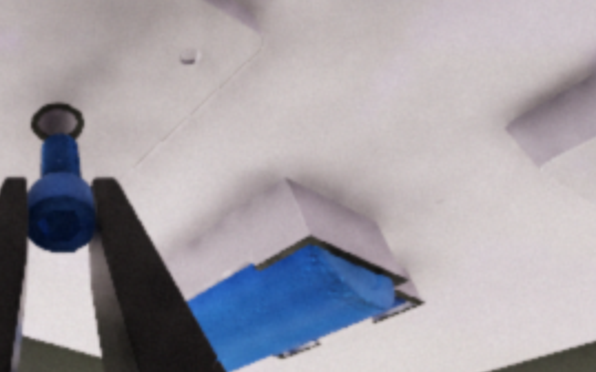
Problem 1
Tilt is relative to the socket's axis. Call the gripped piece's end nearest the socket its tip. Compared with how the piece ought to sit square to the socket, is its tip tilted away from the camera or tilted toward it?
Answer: Away from the camera
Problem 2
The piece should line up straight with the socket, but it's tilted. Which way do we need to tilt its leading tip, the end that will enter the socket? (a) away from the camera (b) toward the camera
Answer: b
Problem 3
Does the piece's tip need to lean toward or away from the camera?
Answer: It needs to lean toward the camera.
